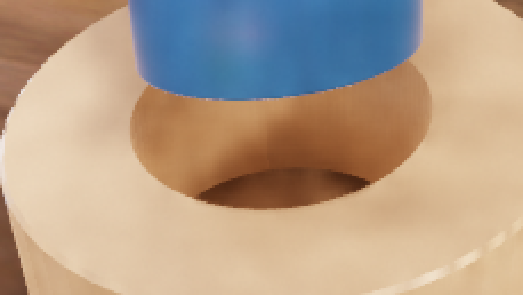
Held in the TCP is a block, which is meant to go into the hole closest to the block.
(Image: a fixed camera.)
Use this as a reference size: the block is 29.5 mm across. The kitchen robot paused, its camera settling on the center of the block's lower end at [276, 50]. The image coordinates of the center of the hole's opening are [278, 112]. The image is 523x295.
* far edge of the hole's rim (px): [274, 29]
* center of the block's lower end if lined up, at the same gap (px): [275, 59]
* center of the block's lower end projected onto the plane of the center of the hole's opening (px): [279, 103]
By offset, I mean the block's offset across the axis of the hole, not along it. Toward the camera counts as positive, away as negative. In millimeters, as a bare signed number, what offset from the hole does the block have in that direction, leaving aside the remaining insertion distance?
-1.7
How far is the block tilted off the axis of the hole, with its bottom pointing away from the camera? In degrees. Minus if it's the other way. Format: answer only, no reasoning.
-15
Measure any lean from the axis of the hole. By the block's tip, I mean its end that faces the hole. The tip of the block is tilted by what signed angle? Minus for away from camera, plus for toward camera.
+15°
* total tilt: 15 deg
